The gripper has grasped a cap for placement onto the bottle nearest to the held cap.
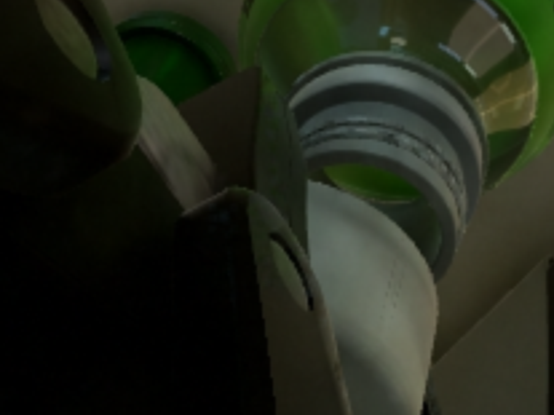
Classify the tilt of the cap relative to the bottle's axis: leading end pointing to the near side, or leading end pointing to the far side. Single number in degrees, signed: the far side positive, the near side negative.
0

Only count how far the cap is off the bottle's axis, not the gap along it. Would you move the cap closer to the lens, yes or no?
No

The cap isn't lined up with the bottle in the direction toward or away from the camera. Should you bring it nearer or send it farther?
Farther

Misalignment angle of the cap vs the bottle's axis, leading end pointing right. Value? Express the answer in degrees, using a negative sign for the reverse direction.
0
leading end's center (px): [298, 288]
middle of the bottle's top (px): [358, 234]
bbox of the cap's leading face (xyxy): [167, 170, 438, 382]
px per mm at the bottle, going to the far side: 6.1
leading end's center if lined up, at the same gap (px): [330, 332]
